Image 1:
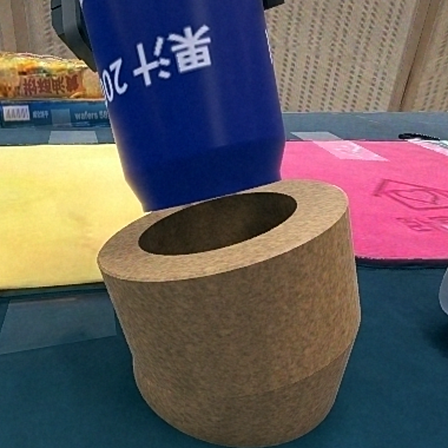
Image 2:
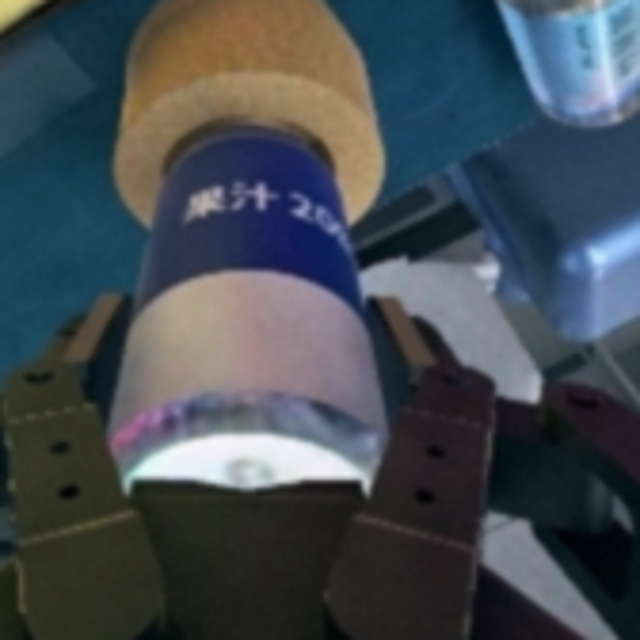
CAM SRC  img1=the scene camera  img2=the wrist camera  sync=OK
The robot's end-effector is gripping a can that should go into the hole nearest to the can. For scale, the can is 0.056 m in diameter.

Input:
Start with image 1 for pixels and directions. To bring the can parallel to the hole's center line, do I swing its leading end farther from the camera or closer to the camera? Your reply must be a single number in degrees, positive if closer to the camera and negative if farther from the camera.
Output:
-13

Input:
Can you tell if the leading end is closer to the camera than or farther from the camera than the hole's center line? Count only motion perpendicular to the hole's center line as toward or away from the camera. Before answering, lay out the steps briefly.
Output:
Image 1: leading end at [210, 196], hole at [214, 220]
Image 2: leading end at [249, 192], hole at [248, 179]
Let g be the gap along the axis, d the offset away from image 1's camera, and s the offset to the right in image 1
s ≈ 0.7 mm
In image 1 it looks 8.4 mm out along the axis: 0.95 g + 0.3 d = 8.4
In image 2 it looks 4.1 mm out along the axis: 0.73 g - 0.66 d - 0.14 s = 4.1
Solving: g = 8.0 mm, d = 2.5 mm
Answer: farther

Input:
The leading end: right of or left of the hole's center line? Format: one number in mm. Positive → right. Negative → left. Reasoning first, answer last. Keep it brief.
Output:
Leading end at [210, 196], hole at [214, 220]
Gap along the axis ≈ 8.0 mm
Pushed straight in, it lands at [216, 217]
Its miss has a component of 2.1 px right
Scale that way ≈ 2.83 px/mm
Offset = 2.1 / 2.83 = 0.7 mm
Answer: 0.7

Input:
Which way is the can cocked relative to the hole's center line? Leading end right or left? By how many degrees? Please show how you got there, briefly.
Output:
Leading end at [210, 196]
50 mm back along its center line: [178, 45]
If it were straight, that would be at [172, 39]
The difference has a component of 5.0 px right
At about 3.2 px/mm, that's 5.0 / 3.2 = 1.6 mm
Its rear end leans asin(1.6 / 50) = 2° that way, so its leading end points left
Answer: left, 2 deg
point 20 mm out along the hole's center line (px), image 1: [200, 164]
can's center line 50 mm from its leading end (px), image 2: [248, 310]
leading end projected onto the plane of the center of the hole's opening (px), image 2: [249, 174]
